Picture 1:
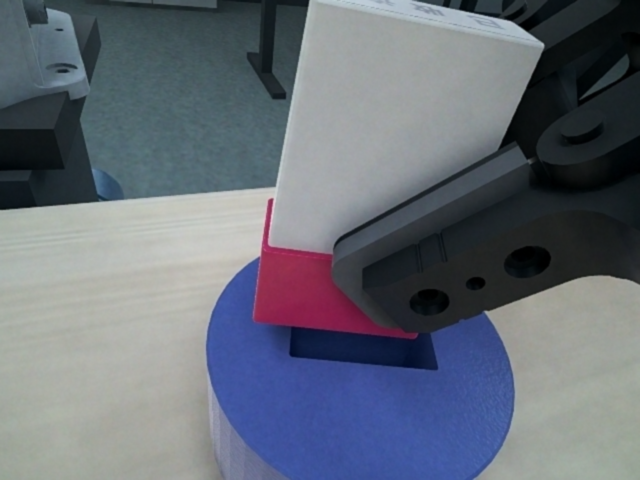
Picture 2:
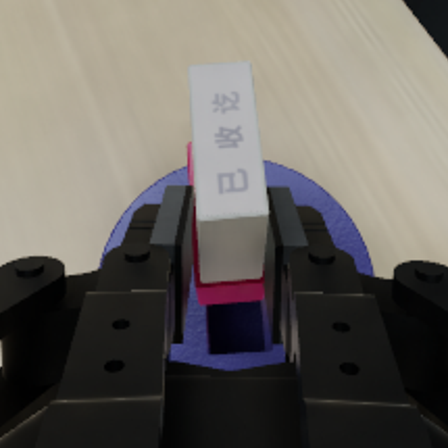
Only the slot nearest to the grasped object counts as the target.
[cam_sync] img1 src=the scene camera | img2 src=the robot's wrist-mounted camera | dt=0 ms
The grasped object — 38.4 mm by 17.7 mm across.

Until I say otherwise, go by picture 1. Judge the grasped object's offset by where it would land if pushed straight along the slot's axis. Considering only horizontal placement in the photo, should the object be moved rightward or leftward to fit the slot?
It should be moved rightward.
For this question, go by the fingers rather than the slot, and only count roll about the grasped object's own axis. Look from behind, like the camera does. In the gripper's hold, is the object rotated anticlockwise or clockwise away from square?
It's rotated anticlockwise by 5 degrees.
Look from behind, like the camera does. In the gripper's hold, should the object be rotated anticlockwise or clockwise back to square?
It should be rotated clockwise by 5 degrees.
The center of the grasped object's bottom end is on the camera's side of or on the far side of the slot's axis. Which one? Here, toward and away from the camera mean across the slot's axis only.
camera's side
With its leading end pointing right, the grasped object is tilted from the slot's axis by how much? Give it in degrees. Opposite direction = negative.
-2
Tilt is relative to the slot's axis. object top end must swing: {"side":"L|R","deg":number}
{"side":"L","deg":2}
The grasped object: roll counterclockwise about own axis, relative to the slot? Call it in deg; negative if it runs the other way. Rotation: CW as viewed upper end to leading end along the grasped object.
1
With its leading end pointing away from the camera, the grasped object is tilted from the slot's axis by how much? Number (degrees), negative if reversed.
-1
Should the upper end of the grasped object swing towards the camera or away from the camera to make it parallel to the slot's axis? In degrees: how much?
towards, 1 degree
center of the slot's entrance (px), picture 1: (362, 334)
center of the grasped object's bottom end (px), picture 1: (334, 302)
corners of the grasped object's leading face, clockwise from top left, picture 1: (259, 267), (404, 284), (416, 339), (252, 322)
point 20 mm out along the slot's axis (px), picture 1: (379, 284)
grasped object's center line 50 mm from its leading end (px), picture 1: (394, 107)
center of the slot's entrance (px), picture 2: (235, 282)
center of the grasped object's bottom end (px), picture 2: (225, 233)
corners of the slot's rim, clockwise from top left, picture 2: (201, 221), (261, 217), (273, 351), (207, 355)
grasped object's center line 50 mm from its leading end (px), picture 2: (225, 165)
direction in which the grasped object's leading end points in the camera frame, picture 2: [0.00, 0.47, 0.89]
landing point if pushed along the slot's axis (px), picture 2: (225, 249)
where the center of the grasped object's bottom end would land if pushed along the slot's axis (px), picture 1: (325, 338)
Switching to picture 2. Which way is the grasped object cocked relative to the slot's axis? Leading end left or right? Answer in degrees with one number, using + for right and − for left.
0
